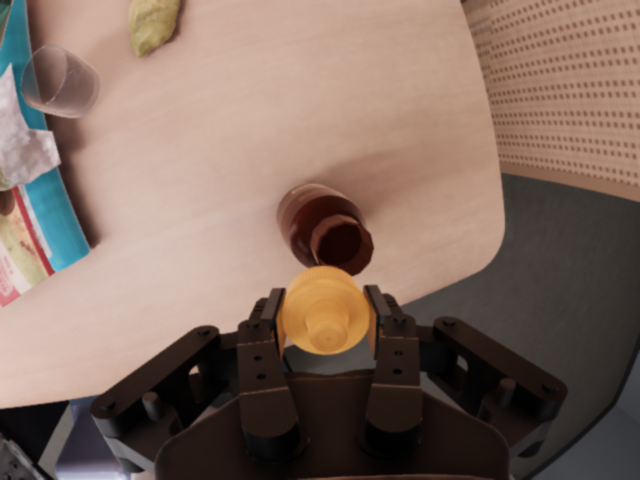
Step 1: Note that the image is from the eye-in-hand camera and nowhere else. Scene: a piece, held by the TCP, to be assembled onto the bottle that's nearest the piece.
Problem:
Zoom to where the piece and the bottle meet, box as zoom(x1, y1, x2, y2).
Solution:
zoom(160, 170, 390, 400)
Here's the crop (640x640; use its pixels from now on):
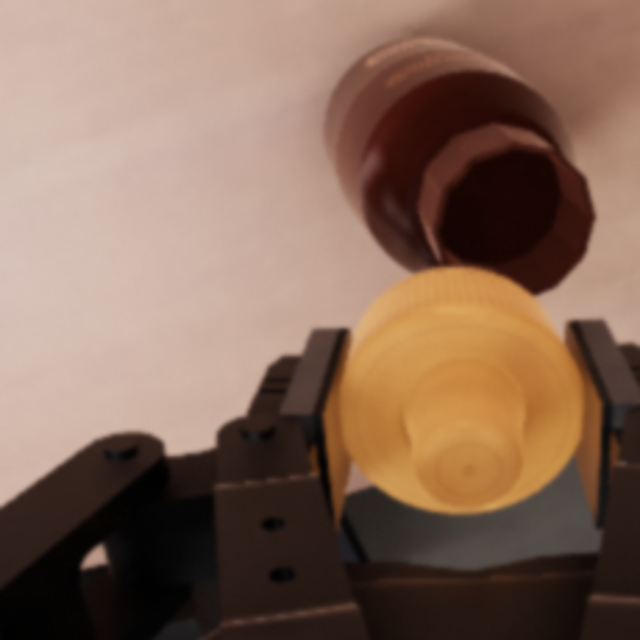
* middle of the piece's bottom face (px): (455,360)
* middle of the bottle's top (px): (516,224)
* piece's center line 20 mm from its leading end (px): (457,417)
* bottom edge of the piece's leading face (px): (454,446)
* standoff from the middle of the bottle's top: 25 mm
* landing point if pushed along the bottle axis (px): (430,306)

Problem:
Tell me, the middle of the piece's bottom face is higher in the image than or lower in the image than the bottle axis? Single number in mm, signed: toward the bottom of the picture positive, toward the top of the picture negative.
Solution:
17

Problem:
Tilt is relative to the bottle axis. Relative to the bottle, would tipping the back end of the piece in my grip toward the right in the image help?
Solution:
Yes

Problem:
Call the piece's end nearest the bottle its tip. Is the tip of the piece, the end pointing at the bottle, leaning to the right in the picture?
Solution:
Yes

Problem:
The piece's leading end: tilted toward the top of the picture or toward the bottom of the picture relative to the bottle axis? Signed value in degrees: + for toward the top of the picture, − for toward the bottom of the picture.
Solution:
1

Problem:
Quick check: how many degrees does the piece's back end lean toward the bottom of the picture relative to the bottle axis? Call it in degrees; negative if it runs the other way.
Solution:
1

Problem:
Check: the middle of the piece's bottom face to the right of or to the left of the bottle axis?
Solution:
left

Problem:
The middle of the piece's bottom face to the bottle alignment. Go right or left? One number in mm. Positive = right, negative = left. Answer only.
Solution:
18
